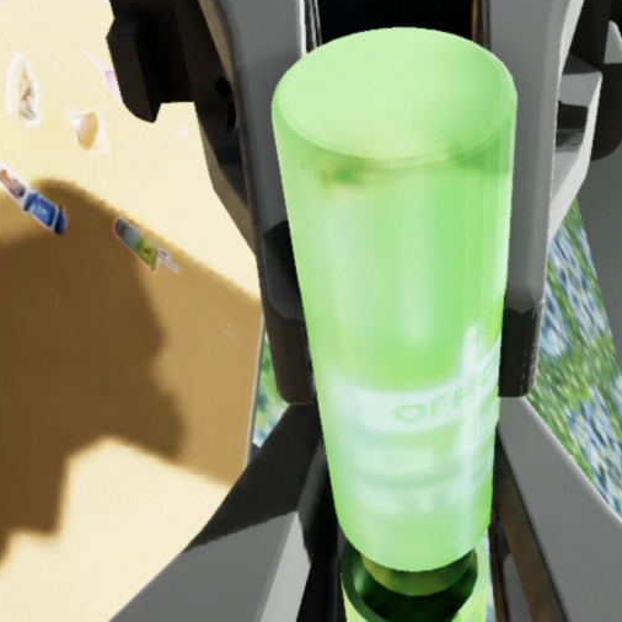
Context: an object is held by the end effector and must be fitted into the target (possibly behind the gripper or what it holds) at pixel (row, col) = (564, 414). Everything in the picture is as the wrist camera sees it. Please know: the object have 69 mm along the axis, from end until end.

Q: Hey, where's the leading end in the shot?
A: (416, 539)

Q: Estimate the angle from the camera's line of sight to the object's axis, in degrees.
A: 29°

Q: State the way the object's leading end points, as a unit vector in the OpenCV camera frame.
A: [0.05, 0.73, 0.68]

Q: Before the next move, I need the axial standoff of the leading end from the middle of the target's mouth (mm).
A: 2.8 mm

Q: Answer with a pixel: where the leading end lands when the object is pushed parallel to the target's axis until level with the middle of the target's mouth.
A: (417, 550)

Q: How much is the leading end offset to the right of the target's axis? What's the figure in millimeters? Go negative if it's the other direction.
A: 0.3

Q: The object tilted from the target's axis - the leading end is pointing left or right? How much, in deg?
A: Right, 1°

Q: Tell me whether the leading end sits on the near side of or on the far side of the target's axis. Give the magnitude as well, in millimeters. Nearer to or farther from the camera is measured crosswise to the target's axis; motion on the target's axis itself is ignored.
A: Far side, 1.8 mm

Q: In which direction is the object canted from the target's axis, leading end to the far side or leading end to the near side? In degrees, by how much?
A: Far side, 1°

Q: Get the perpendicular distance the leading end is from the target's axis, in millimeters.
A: 1.9 mm
